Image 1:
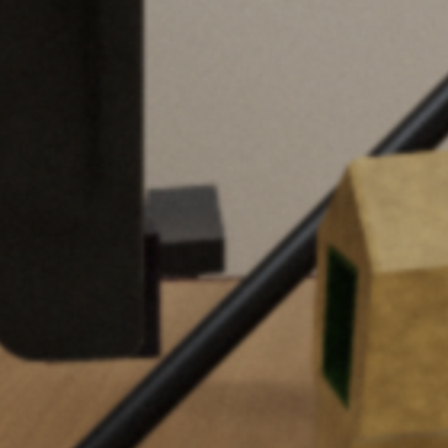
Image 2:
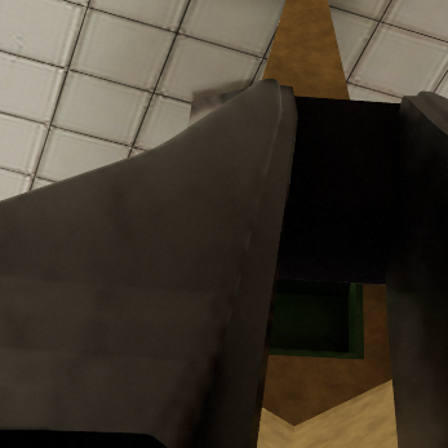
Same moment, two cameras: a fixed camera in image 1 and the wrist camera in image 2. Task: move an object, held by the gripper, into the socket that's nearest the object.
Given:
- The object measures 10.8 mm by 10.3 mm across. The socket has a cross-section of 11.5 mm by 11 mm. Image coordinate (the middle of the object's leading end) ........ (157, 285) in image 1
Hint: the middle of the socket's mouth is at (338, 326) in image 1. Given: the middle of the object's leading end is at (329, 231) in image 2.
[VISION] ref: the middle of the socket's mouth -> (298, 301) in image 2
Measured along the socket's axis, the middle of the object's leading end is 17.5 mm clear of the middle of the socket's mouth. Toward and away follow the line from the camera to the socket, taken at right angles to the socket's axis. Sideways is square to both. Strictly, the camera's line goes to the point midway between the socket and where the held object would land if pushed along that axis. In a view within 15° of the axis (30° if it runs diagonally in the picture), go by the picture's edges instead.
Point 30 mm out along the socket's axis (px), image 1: (35, 354)
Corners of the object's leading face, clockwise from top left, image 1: (152, 214), (159, 233), (161, 357), (154, 329)
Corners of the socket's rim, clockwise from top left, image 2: (243, 252), (355, 259), (356, 353), (236, 346)
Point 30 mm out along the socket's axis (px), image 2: (326, 87)
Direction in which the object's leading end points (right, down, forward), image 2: [-0.11, 0.71, 0.69]
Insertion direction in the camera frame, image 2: [-0.11, 0.74, 0.67]
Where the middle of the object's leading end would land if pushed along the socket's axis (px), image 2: (312, 344)
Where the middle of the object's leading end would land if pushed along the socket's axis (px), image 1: (338, 268)

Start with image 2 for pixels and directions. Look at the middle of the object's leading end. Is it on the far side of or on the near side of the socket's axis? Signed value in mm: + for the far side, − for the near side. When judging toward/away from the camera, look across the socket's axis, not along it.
-4.6

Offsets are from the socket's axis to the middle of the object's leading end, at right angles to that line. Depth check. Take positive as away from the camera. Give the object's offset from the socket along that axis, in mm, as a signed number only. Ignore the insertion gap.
-4.6

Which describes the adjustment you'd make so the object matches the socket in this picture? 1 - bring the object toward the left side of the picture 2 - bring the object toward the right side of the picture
1

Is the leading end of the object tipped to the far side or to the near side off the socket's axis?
Far side

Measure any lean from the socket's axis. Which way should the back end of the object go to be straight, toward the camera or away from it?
Away from the camera, by 2°.

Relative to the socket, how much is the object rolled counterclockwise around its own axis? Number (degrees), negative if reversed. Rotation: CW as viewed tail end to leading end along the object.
0

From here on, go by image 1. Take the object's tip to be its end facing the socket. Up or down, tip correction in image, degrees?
Up 2°

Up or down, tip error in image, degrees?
Down 2°
